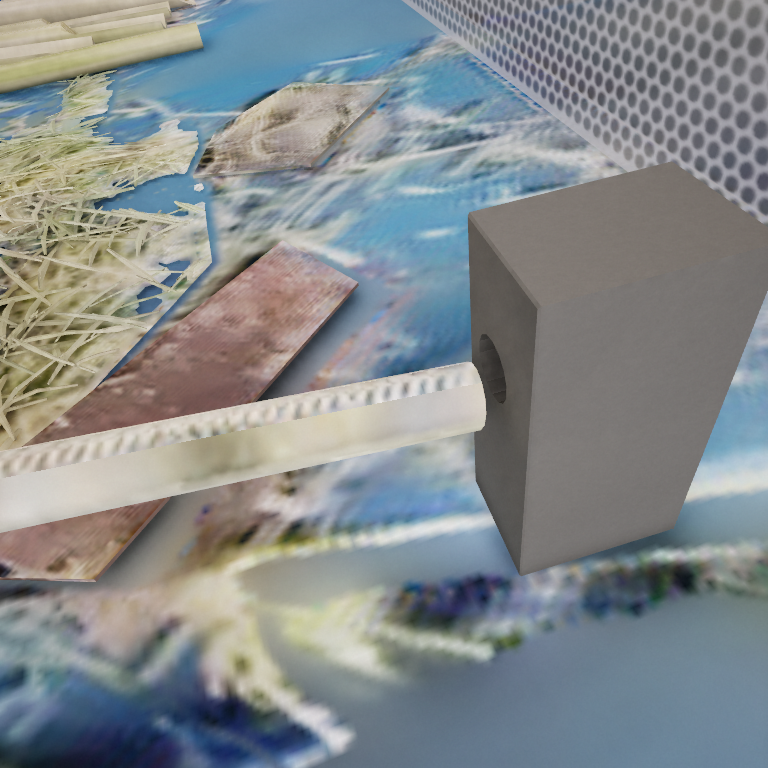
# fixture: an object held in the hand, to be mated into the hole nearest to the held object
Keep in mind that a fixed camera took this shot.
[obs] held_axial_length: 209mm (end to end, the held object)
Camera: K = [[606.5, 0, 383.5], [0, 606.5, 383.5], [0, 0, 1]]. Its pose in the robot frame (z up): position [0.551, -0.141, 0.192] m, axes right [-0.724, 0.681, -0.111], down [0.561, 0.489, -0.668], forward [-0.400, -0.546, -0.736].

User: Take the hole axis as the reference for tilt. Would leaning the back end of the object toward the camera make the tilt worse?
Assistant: Yes
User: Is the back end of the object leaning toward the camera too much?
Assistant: Yes
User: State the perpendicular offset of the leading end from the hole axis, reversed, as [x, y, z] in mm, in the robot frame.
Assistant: [-2.7, -5.1, 1.6]
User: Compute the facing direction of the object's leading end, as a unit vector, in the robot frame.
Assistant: [-0.87, 0.47, -0.11]
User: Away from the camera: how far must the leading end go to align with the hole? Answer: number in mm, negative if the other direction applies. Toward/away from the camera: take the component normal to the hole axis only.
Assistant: +3
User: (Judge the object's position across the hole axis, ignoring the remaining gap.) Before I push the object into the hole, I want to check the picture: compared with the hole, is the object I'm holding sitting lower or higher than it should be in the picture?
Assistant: lower
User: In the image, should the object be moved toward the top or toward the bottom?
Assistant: Top
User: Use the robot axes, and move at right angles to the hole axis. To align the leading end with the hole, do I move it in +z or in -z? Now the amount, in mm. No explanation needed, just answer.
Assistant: +z, 2 mm
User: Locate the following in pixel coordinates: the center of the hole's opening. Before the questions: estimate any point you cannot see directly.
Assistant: (492, 368)
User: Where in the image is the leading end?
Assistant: (474, 395)
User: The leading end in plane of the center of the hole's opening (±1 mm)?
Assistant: No
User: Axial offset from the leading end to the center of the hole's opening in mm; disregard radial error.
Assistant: 7 mm
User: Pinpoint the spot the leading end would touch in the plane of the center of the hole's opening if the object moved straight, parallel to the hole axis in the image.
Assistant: (500, 388)
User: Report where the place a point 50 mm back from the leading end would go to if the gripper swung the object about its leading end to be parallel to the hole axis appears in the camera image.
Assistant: (287, 448)
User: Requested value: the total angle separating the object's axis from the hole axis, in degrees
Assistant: 6 degrees
